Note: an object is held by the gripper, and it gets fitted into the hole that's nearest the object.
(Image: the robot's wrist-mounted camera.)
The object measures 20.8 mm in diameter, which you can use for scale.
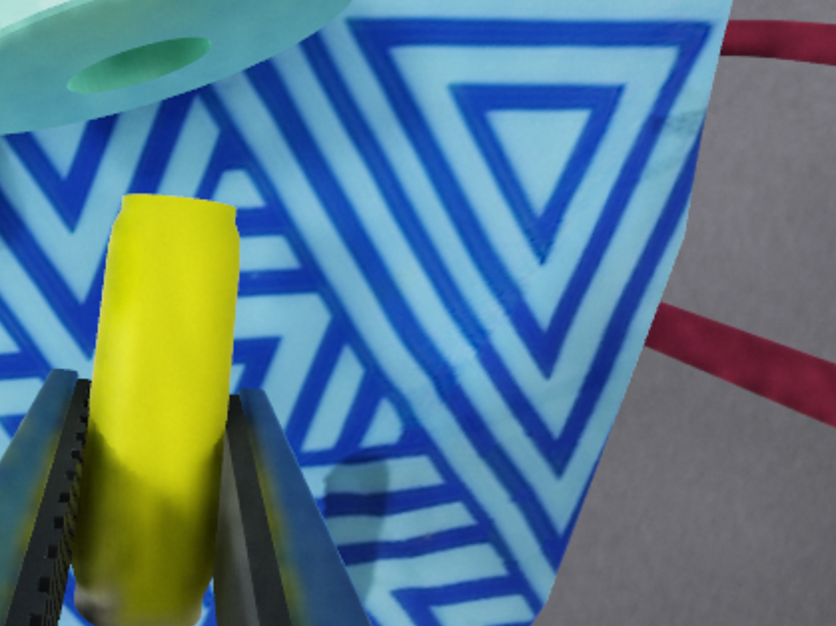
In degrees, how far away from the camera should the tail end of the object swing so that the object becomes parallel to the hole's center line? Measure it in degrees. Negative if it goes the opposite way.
5
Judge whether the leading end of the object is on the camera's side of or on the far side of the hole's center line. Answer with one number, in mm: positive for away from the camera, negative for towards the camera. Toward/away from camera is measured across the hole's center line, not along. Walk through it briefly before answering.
Leading end at (179, 202), hole at (140, 67)
Gap along the axis ≈ 23.5 mm
Pushed straight in, it lands at (137, 65)
Its miss has a component of 2.6 px towards the camera
Scale that way ≈ 1.41 px/mm
Offset = 2.6 / 1.41 = 1.8 mm
=> -1.8
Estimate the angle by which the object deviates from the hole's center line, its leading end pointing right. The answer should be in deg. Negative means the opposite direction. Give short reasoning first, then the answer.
Leading end at (179, 202)
50 mm back along its center line: (143, 546)
If it were straight, that would be at (276, 519)
The difference has a component of 131.9 px left
At about 6.77 px/mm, that's 131.9 / 6.77 = 19.5 mm
Its tail end leans asin(19.5 / 50) = 23° that way, so its leading end points right
=> 23
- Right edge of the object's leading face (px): (236, 208)
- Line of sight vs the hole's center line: 77°
